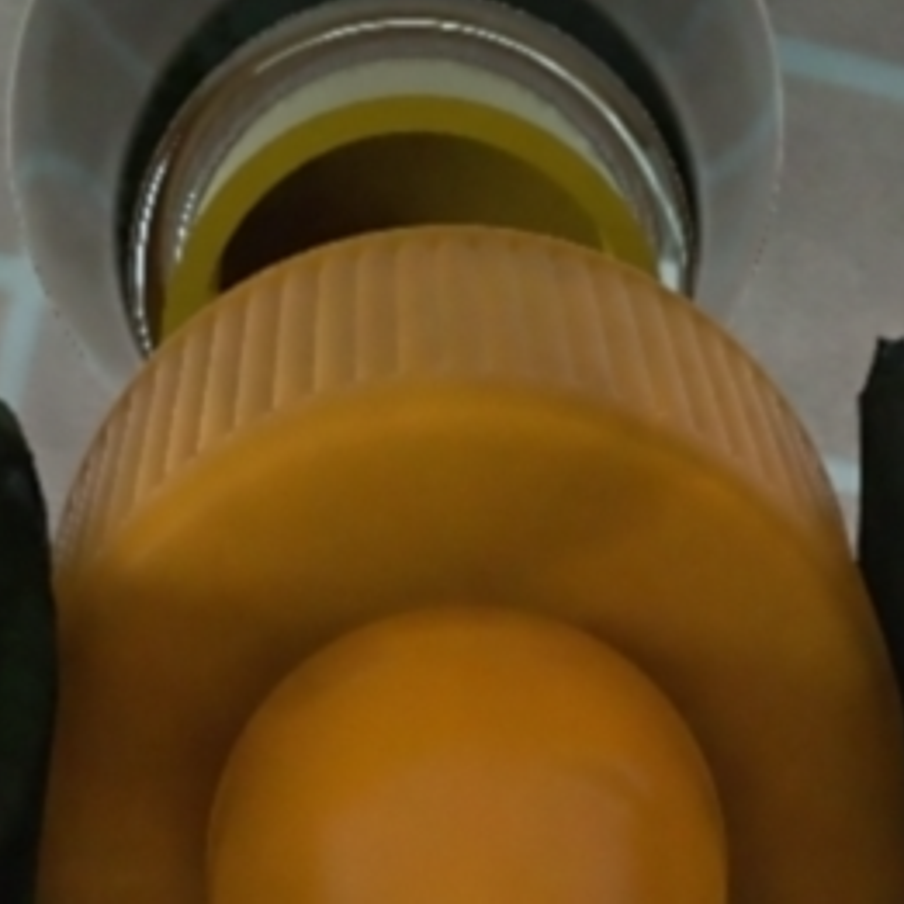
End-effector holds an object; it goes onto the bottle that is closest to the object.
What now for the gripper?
Swing the object's back end 3° up in the image, pivoting on its leading end. Move the object 2.5 mm up in the image. Then guide it straight on.

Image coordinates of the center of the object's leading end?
(450, 621)

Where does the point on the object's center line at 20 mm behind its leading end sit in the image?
(472, 864)

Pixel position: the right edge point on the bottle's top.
(674, 350)

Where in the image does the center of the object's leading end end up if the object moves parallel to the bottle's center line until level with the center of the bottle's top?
(428, 401)

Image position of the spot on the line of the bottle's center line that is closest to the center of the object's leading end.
(435, 556)
